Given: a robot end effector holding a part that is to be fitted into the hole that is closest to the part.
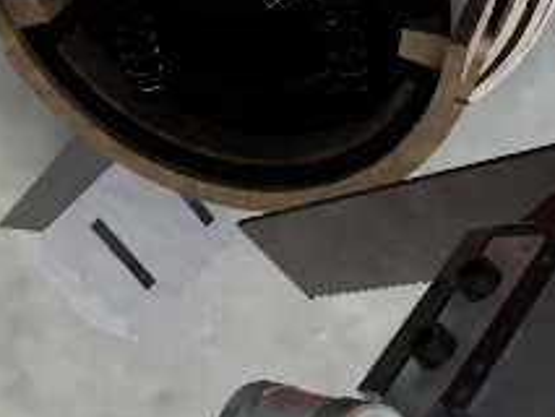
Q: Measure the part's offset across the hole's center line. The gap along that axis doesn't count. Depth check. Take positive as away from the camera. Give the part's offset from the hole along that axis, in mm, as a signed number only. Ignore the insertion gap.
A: -8.2
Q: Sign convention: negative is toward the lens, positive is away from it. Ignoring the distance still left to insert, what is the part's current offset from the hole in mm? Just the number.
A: -8.2
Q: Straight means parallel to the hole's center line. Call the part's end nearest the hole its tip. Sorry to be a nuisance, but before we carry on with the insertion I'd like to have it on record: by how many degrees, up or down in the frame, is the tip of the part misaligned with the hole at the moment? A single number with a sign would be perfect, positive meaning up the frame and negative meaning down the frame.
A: -10°
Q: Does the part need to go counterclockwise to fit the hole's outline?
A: No
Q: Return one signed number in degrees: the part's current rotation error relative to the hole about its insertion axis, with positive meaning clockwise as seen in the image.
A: -4
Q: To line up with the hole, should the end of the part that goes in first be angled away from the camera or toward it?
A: away
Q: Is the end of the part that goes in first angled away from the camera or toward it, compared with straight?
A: toward
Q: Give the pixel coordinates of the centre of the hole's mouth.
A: [123, 254]
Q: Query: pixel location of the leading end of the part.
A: [274, 260]
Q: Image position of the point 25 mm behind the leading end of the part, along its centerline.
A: [346, 247]
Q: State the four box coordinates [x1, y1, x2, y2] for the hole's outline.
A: [89, 216, 156, 291]
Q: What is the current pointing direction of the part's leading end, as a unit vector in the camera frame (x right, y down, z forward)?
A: [-0.63, 0.21, 0.75]
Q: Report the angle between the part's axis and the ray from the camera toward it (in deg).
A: 36
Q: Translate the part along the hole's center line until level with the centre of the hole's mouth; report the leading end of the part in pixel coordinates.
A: [100, 238]
